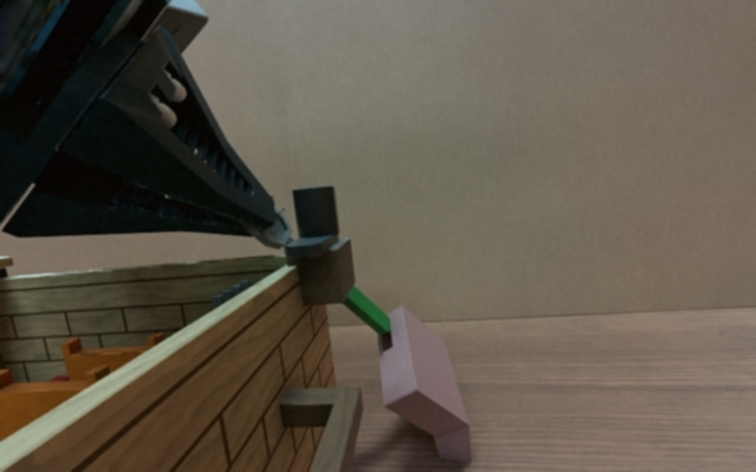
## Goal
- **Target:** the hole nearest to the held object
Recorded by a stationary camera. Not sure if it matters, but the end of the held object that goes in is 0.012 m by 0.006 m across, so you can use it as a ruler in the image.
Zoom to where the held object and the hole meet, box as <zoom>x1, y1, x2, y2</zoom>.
<zoom>330, 260, 430, 360</zoom>
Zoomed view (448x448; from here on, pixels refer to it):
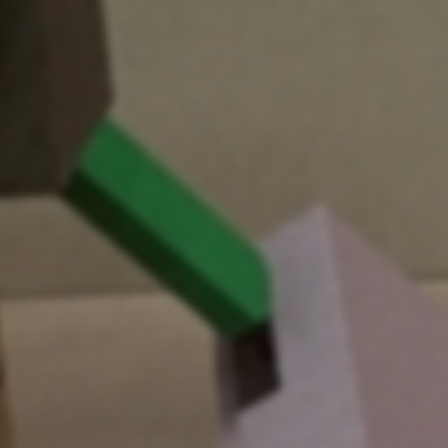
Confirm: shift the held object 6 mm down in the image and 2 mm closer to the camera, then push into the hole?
Not yet. Swing the held object's tail end 3° down in the image and 4° closer to the camera, pivoting on its leading end. Twist it 6° counterclockwise, as seen from its tail end. Then make that move, and guide it straight in.
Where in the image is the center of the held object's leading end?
(254, 305)
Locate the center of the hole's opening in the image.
(254, 360)
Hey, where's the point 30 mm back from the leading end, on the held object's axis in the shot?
(108, 178)
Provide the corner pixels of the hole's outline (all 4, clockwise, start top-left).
(229, 332), (271, 307), (281, 389), (237, 414)
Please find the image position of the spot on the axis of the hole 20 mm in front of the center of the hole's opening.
(159, 288)
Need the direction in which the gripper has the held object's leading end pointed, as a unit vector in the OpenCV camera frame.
[0.64, 0.66, 0.40]
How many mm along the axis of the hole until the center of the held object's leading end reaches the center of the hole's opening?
4 mm
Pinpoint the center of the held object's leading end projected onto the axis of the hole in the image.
(237, 347)
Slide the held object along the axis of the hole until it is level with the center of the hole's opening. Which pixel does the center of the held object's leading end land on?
(271, 318)
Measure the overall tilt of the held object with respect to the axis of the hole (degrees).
5°
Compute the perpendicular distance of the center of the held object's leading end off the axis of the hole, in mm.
6 mm
